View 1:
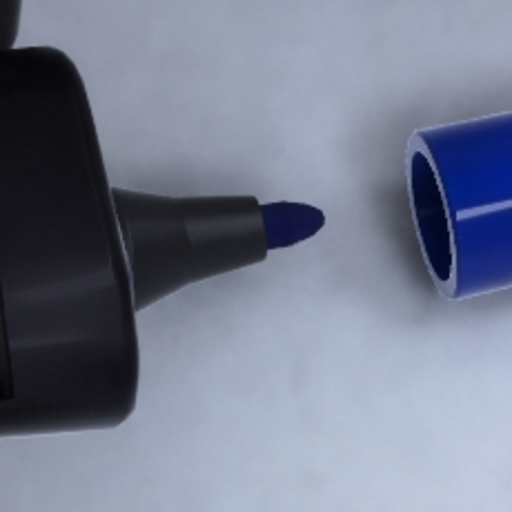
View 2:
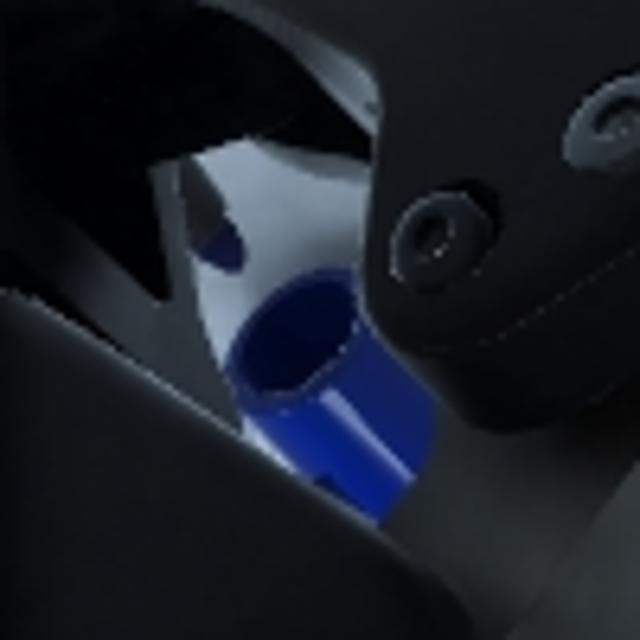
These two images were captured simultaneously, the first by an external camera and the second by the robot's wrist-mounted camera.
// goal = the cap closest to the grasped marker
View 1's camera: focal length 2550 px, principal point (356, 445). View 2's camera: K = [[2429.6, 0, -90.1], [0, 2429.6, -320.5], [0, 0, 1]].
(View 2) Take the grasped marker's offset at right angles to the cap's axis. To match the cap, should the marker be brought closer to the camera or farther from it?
Farther
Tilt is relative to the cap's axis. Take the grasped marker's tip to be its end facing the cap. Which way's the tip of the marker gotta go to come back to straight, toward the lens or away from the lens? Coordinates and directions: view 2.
Toward
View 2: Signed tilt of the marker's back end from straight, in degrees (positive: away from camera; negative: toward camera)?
-4°
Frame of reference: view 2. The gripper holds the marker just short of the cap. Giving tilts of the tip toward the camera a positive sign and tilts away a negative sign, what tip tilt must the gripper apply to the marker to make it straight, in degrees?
+4°
